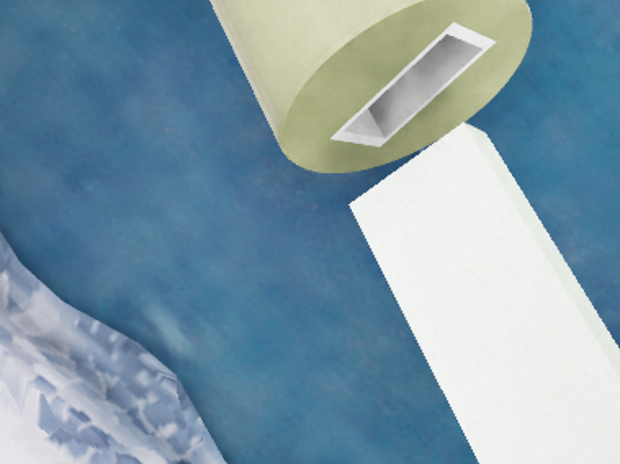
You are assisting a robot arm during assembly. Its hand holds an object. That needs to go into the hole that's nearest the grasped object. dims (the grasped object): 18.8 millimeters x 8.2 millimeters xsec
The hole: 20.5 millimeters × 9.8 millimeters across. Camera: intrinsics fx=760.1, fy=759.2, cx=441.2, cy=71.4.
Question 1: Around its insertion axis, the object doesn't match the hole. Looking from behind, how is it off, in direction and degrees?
Clockwise by 9°
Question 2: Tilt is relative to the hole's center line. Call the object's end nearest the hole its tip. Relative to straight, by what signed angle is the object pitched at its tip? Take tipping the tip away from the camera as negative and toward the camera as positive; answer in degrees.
+3°
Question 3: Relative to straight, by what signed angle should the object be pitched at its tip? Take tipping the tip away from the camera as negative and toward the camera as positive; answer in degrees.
-3°
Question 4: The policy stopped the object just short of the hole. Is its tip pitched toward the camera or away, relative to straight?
Its tip is pitched toward the camera.
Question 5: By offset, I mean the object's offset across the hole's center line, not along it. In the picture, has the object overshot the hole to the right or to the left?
It has overshot to the left.
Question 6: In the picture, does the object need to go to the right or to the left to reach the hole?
It needs to go to the right.
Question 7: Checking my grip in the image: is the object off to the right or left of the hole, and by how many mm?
Left, 4.9 mm
